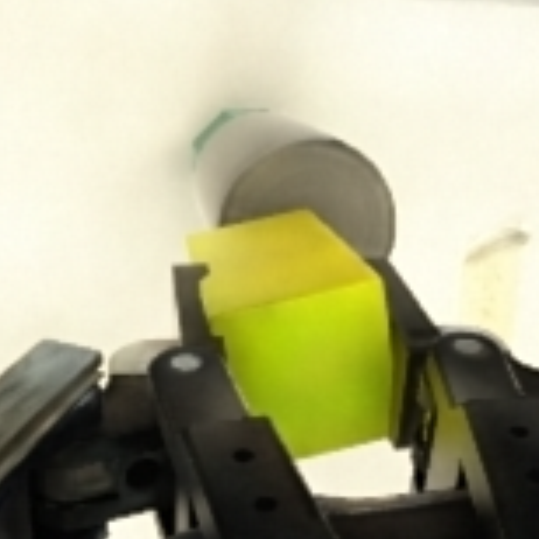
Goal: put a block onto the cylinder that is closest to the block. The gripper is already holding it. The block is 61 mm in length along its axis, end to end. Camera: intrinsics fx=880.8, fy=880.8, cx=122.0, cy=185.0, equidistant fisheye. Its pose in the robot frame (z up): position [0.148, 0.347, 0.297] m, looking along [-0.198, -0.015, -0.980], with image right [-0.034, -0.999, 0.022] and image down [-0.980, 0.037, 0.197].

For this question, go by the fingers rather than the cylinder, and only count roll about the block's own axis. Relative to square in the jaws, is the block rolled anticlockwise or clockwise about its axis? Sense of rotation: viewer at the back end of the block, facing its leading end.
anticlockwise
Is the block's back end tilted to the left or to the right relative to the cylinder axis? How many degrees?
left, 1°
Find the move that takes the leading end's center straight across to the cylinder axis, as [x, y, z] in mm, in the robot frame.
[10.4, -13.1, 0.0]
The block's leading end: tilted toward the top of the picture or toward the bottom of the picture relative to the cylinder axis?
down
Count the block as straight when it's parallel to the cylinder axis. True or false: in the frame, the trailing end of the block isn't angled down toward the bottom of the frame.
True
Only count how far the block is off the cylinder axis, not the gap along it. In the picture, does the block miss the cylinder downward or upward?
It misses downward in the picture.
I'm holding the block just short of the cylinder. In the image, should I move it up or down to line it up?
up
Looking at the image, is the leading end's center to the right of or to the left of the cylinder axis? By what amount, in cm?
left, 1.28 cm
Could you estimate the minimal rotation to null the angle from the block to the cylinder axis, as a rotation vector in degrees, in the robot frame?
[1, -2, 0]
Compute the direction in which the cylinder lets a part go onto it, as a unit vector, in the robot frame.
[0.00, 0.00, -1.00]
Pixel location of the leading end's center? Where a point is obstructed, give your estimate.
(257, 282)
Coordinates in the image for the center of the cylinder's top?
(310, 232)
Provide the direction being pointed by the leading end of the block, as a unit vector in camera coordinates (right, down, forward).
[0.00, -0.16, 0.99]
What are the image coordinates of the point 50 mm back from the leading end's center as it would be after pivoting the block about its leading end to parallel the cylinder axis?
(304, 367)
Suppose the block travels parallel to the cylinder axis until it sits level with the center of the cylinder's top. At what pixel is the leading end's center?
(255, 278)
